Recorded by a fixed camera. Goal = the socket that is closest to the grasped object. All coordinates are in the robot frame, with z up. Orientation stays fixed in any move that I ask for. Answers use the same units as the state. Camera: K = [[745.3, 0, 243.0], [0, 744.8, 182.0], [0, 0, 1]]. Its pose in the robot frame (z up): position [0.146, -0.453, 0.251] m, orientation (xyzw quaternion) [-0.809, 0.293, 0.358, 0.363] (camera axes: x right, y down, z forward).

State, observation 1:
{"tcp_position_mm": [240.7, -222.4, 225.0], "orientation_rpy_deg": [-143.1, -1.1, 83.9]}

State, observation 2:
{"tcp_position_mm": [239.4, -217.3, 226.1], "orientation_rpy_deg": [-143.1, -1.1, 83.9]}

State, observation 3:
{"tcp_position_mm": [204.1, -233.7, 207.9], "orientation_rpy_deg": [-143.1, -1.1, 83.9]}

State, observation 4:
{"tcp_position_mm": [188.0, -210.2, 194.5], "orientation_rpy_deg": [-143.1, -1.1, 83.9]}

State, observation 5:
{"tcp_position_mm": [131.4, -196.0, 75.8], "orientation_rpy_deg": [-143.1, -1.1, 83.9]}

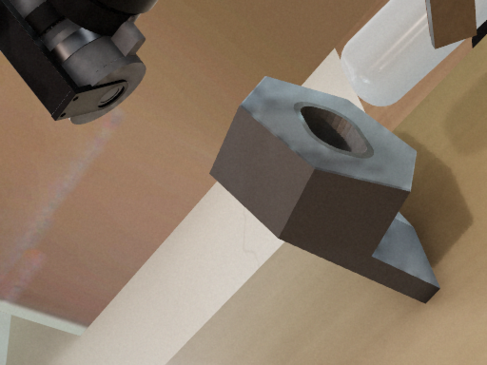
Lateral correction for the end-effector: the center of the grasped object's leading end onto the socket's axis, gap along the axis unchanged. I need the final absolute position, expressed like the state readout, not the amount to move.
[131.4, -195.8, 75.9]
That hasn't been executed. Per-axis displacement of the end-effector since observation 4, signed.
[-56.6, 14.2, -118.7]
